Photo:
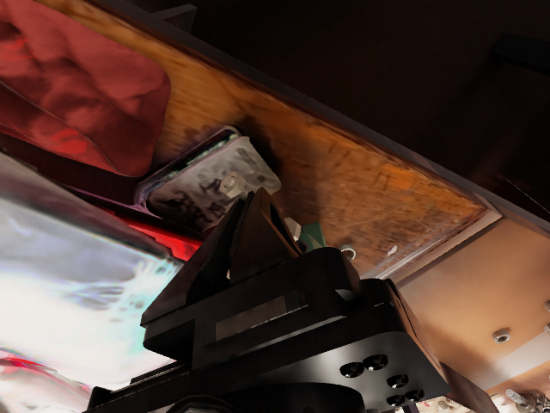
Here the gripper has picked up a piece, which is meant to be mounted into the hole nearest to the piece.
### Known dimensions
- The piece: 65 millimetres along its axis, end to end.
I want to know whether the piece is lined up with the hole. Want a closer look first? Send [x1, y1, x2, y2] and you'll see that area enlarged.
[190, 170, 310, 290]
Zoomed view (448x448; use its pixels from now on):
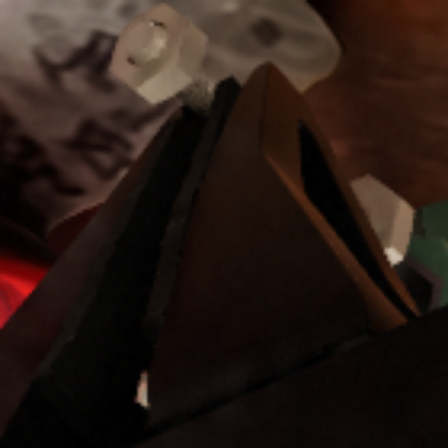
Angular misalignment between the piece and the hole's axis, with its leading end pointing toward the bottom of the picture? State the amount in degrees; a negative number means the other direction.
5
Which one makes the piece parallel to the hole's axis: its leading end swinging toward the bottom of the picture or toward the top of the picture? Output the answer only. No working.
up
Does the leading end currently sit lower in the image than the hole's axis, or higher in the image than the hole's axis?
higher
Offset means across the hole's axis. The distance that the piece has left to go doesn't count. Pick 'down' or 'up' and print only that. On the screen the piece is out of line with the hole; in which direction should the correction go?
down
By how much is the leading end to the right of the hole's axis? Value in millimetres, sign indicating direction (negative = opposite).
6.0
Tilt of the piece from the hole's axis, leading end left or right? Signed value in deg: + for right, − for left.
4
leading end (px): (373,234)
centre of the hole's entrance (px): (389,305)
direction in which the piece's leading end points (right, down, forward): [0.49, 0.44, 0.75]
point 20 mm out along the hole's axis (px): (345,273)
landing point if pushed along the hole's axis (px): (419,271)
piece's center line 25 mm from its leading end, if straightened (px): (308,181)
